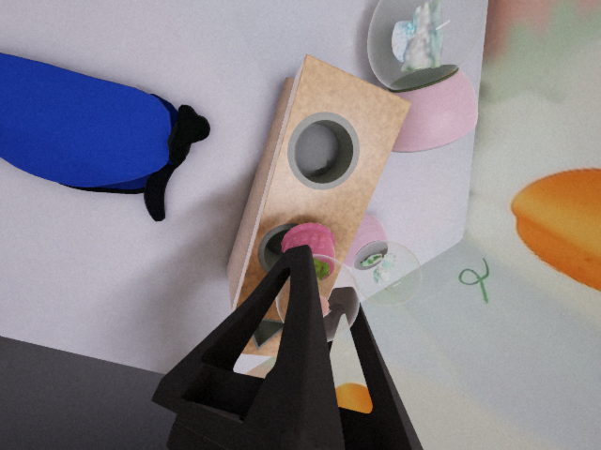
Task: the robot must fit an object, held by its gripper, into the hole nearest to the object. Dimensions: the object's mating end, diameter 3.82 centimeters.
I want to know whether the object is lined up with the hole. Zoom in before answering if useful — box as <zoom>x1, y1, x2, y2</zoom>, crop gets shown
<zoom>240, 190, 370, 320</zoom>
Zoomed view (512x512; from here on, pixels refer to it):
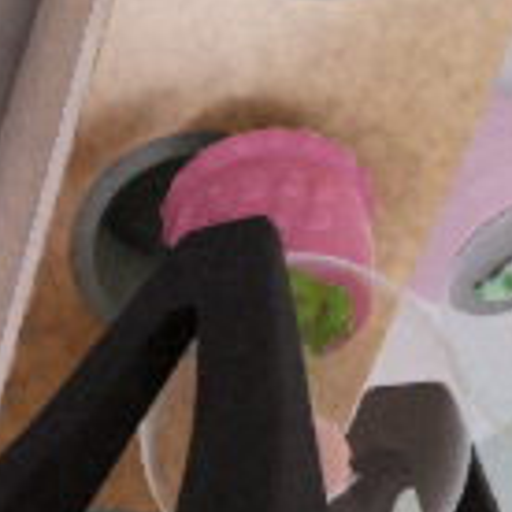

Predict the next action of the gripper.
Swing the object's tail end 8.1 degrees to the right and 15.9 degrees toward the viewer, pivoting on its leading end. Shift the object 14.6 mm to the left and 7.5 mm away from the viewer. Then guide it straight in.

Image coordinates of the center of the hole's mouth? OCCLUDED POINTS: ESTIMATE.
(197, 249)

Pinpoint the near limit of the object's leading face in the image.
(239, 127)

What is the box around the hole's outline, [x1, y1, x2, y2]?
[92, 153, 298, 338]

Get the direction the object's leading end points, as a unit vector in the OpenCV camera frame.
[-0.09, -0.62, 0.78]

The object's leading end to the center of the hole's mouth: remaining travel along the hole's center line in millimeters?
7.1 mm
